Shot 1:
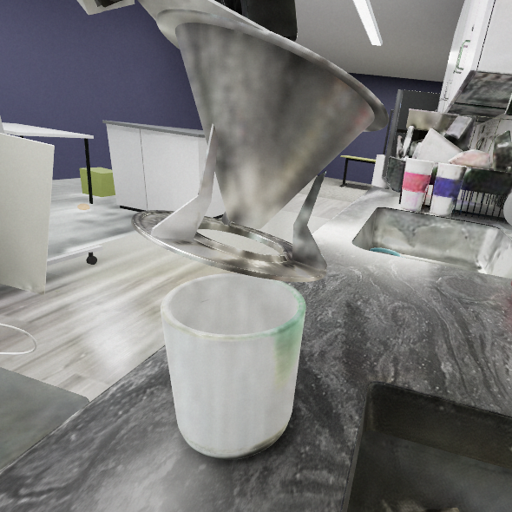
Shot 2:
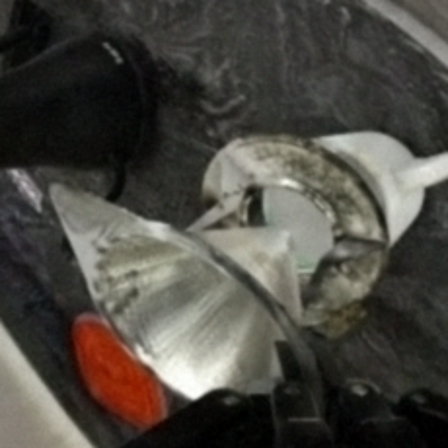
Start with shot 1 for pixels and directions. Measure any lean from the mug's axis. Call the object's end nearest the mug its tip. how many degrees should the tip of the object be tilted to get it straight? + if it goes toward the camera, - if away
-5°

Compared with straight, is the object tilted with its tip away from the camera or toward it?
It's tilted with its tip toward the camera.

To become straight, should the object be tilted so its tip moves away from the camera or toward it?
It should be tilted so its tip moves away from the camera.

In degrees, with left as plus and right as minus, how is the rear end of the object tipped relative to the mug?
-14°

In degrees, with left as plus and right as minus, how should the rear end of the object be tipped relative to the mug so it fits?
+14°
